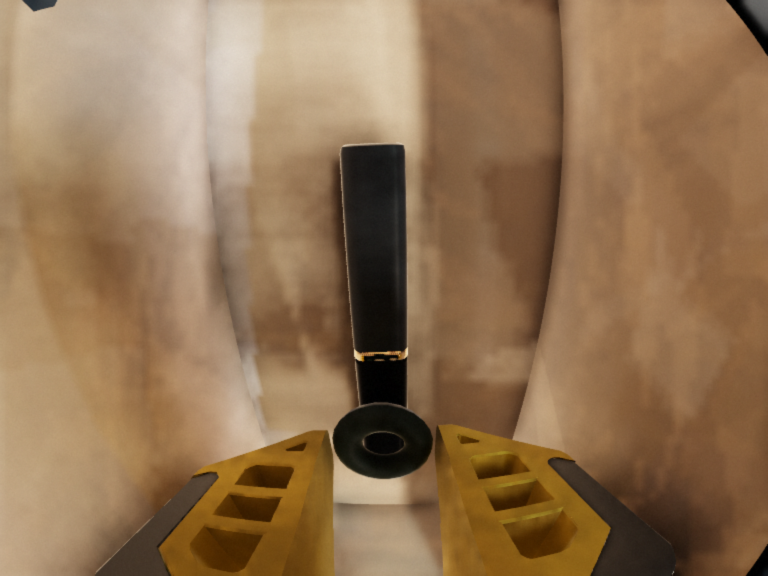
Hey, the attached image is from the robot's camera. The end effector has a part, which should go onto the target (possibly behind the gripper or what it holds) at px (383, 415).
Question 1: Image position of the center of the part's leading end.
(382, 435)

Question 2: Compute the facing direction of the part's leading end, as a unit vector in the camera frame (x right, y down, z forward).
[-0.02, -0.36, 0.93]

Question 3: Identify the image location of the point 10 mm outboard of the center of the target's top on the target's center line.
(384, 439)

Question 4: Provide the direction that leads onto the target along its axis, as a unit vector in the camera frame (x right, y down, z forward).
[-0.02, -0.39, 0.92]

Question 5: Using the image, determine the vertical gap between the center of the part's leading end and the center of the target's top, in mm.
11.4 mm

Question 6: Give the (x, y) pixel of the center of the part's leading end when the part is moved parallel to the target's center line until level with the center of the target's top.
(382, 407)

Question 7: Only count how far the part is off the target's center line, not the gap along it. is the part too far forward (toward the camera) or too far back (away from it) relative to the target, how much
too far forward, 3.3 mm

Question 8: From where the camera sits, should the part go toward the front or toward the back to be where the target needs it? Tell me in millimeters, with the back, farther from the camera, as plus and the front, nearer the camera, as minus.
+3.3 mm

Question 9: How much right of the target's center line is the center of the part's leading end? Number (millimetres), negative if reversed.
-0.4

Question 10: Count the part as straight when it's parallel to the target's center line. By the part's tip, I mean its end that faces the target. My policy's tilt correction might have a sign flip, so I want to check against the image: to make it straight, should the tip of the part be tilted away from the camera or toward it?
The tip should be tilted toward the camera.

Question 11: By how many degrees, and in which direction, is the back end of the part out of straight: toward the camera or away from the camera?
2°, toward the camera
